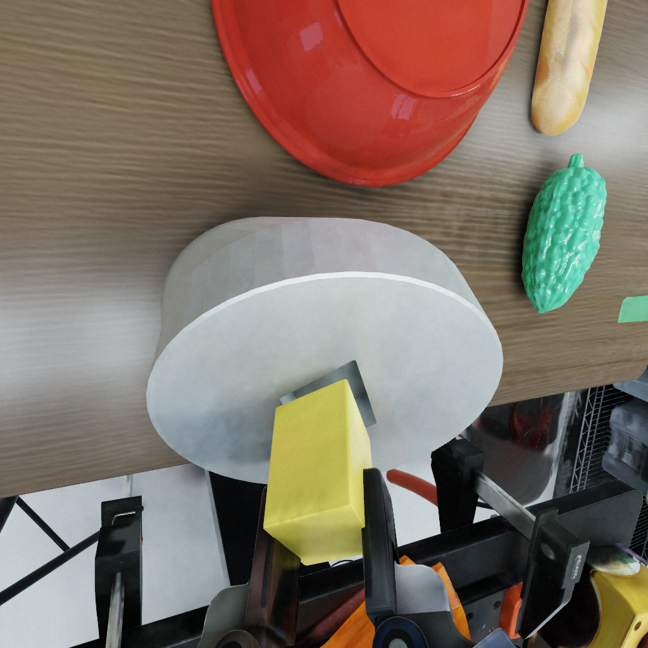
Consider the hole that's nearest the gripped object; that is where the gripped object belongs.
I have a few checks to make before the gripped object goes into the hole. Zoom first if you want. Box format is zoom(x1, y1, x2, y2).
zoom(120, 318, 450, 648)
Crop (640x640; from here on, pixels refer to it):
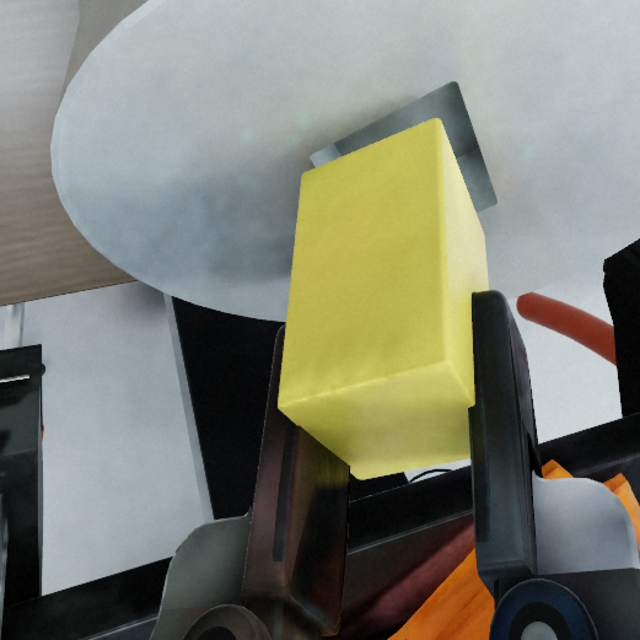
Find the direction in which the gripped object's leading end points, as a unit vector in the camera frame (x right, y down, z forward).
[-0.01, -0.71, 0.71]
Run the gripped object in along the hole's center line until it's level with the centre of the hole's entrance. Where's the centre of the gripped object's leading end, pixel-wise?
(394, 183)
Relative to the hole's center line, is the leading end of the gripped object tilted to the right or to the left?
right
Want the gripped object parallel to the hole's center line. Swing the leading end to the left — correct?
yes
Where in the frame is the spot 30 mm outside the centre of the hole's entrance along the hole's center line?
(434, 342)
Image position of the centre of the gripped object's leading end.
(397, 204)
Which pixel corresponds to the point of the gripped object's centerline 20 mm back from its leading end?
(398, 313)
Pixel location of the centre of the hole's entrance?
(409, 181)
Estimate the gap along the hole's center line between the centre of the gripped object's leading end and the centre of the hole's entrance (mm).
4.6
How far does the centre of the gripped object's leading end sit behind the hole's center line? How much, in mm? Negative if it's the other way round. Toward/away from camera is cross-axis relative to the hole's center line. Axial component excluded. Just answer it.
0.0
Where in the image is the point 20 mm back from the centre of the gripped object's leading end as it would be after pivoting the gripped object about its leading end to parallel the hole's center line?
(412, 311)
